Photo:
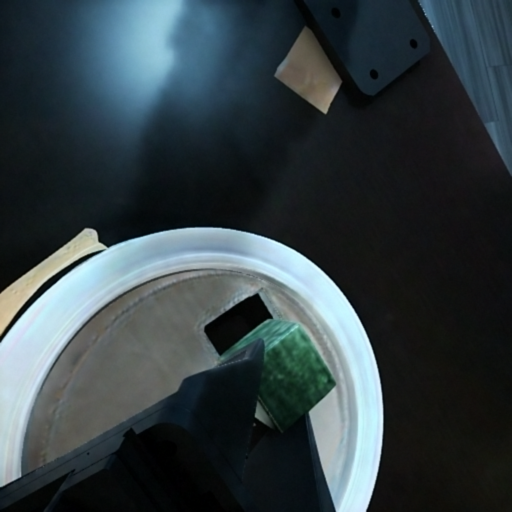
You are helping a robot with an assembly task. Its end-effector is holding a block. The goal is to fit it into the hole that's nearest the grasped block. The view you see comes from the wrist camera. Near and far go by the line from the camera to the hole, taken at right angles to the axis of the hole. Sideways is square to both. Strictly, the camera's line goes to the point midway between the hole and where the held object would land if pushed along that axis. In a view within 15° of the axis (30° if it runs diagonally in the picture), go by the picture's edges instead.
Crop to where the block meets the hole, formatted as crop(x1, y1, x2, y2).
crop(140, 240, 380, 480)
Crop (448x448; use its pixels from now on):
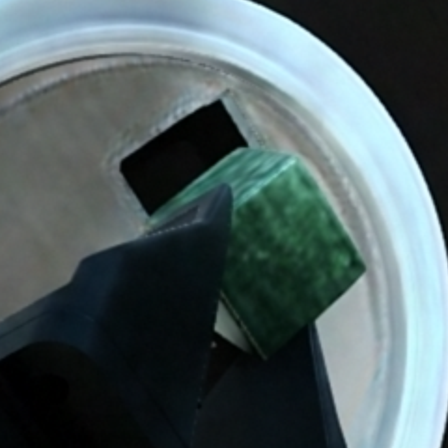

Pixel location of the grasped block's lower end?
x=224, y=234

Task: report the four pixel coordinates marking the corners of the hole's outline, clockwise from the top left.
x=114, y=164, x=227, y=84, x=297, y=204, x=193, y=289

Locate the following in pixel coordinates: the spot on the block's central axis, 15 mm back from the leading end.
x=252, y=245

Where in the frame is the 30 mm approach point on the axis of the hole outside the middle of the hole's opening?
x=265, y=201

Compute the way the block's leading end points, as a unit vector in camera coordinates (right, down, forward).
[-0.38, 0.09, 0.92]

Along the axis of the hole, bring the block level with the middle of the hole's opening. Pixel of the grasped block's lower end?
x=203, y=225

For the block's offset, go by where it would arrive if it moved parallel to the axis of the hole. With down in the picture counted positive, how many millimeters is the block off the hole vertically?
9.8 mm

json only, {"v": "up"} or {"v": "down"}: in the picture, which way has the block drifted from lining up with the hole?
{"v": "down"}

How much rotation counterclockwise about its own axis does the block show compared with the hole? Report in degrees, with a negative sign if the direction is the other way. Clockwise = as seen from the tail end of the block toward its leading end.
1

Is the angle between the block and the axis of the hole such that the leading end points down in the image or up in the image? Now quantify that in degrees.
Down, 1°

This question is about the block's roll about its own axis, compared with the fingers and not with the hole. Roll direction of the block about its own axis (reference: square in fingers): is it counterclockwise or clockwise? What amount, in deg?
0°

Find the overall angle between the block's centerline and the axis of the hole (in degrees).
1°
